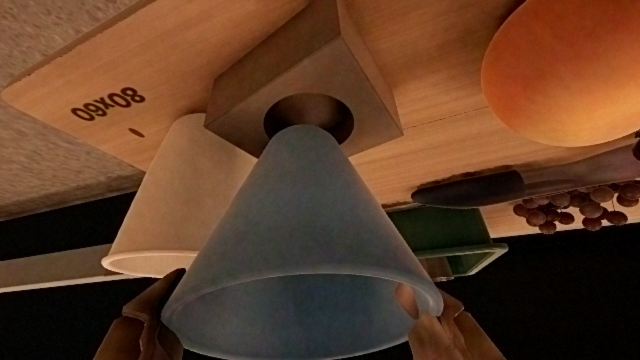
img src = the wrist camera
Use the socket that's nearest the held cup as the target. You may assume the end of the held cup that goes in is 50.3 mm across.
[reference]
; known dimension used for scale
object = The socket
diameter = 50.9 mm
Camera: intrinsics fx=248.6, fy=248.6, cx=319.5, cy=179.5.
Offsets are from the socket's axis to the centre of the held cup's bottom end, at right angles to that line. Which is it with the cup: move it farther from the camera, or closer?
Move it closer to the camera, 11.5 mm.
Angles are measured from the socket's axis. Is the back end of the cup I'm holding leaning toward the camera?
Yes.
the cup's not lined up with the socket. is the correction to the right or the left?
to the right
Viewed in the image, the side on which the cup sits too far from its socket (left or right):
Left
